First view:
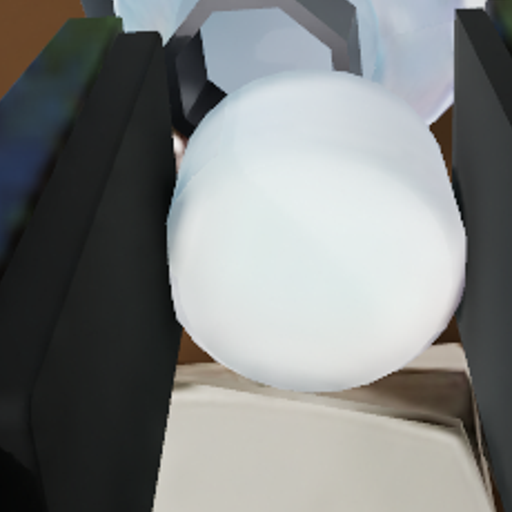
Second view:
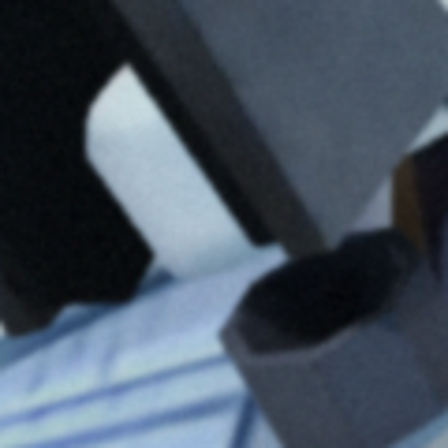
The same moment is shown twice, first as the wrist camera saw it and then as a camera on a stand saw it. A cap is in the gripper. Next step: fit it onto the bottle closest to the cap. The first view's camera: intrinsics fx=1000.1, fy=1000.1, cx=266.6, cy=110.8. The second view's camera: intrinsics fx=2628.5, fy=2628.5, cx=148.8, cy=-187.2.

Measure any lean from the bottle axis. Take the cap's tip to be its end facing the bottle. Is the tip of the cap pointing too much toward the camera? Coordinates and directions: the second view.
Yes
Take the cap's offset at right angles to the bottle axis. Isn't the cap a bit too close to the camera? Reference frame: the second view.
No
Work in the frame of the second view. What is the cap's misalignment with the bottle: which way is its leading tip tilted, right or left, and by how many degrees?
Right, 5.9 degrees
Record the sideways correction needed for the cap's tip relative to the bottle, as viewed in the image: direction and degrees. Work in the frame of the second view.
Left, 5.9°
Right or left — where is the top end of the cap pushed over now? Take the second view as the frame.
It is pushed over to the left.
